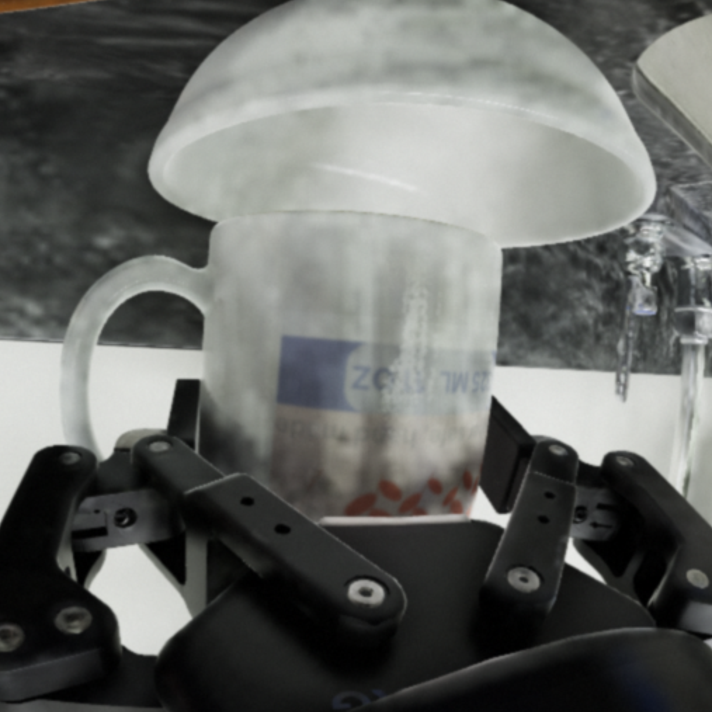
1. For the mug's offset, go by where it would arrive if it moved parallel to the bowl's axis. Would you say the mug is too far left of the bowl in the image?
Yes
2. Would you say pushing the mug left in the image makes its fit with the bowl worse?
Yes
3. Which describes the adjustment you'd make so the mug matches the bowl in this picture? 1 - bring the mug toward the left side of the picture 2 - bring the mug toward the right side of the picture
2
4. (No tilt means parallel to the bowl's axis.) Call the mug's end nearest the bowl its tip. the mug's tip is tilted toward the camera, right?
yes
